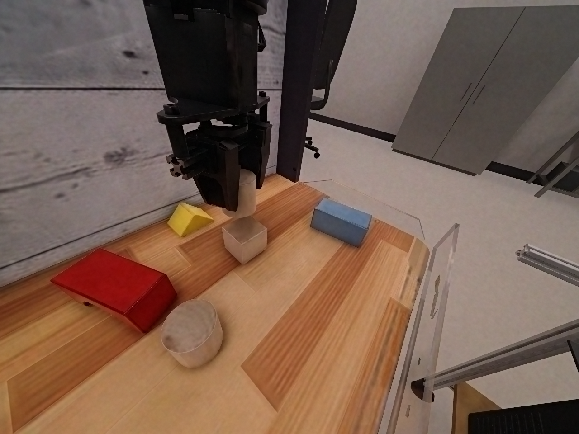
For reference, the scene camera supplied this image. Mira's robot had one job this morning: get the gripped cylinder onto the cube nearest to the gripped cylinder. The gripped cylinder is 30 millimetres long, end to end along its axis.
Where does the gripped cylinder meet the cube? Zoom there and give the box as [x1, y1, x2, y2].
[200, 190, 300, 290]
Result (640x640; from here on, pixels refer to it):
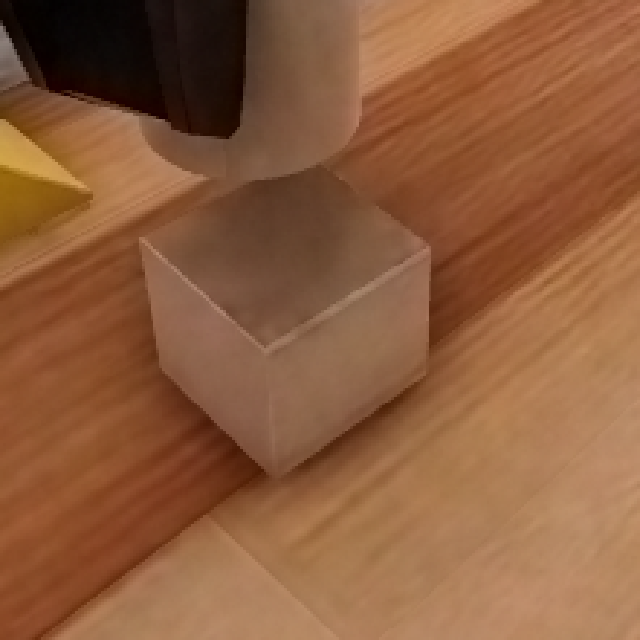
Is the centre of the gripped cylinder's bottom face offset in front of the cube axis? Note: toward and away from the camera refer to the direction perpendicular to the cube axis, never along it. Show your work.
Bottom at (252,113), cube at (286,240)
Gap along the axis ≈ 19.5 mm
Pushed straight on, it lands at (260,220)
Its miss has a component of 21.8 px away from the viewer
Scale that way ≈ 4.66 px/mm
Offset = 21.8 / 4.66 = 4.7 mm
Answer: no
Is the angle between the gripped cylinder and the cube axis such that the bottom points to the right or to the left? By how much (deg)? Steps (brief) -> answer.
Bottom at (252,113)
10 mm back along its center line: (247,51)
If it were straight, that would be at (247,51)
The difference has a component of 0.0 px to the left
At about 7.96 px/mm, that's 0.0 / 7.96 = 0.0 mm
Its top leans asin(0.0 / 10) = 0° that way
Answer: 0°
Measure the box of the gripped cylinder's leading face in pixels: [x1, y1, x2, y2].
[139, 53, 360, 181]
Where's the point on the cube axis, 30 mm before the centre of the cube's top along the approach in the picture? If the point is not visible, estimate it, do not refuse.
(276,67)
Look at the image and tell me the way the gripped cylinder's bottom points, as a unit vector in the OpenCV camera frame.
[-0.11, 0.77, 0.63]
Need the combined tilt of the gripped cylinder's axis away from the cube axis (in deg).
1°
